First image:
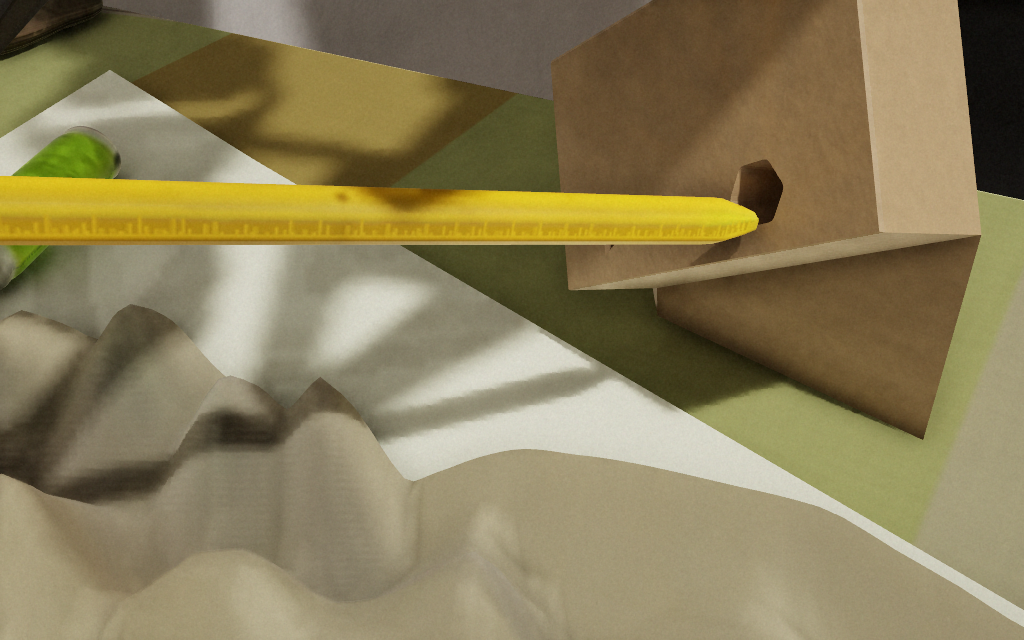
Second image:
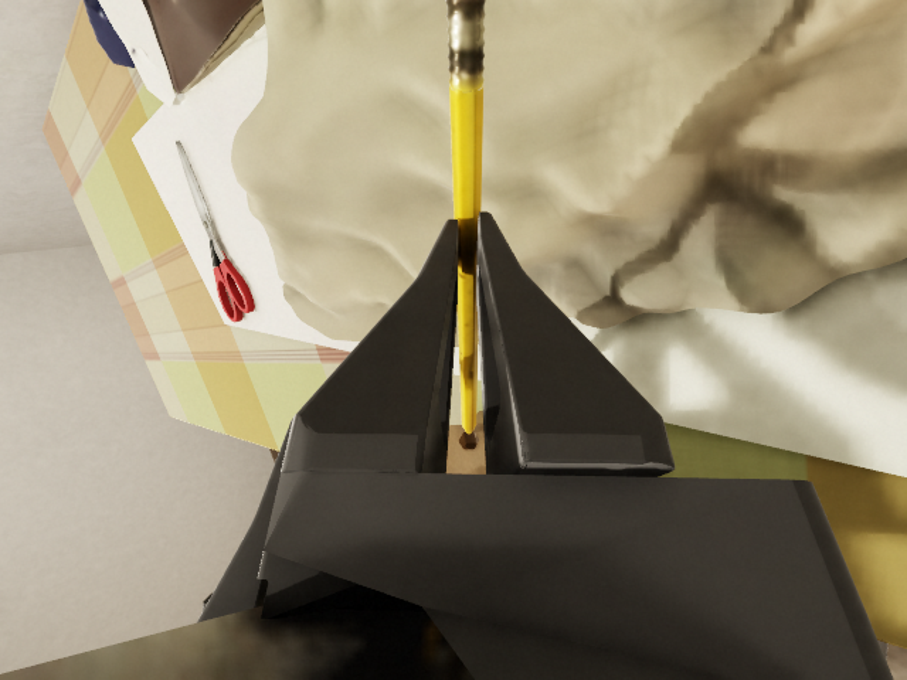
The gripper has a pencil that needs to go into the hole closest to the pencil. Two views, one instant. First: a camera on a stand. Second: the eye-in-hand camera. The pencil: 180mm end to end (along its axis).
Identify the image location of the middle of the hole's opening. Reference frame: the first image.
[755, 193]
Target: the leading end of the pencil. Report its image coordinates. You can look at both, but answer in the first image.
[753, 221]
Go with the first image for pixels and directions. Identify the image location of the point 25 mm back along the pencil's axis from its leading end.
[626, 219]
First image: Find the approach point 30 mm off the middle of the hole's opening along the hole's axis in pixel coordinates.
[614, 185]
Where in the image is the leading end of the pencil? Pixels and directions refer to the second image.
[469, 431]
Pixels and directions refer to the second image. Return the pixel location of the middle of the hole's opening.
[468, 440]
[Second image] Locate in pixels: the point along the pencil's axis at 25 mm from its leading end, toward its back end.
[468, 407]
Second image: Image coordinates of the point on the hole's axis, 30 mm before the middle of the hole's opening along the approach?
[462, 411]
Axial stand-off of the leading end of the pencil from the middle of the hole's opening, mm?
0.9 mm
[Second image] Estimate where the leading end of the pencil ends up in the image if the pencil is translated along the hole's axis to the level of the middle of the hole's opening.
[469, 432]
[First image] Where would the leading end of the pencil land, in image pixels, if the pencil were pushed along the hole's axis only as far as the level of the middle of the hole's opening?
[757, 221]
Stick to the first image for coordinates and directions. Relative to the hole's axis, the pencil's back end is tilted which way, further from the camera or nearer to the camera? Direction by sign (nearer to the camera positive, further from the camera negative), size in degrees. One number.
-6
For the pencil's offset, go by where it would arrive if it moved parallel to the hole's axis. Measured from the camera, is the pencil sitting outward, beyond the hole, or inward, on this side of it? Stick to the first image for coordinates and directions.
Inward
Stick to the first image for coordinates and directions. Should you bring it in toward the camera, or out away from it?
Out away from it
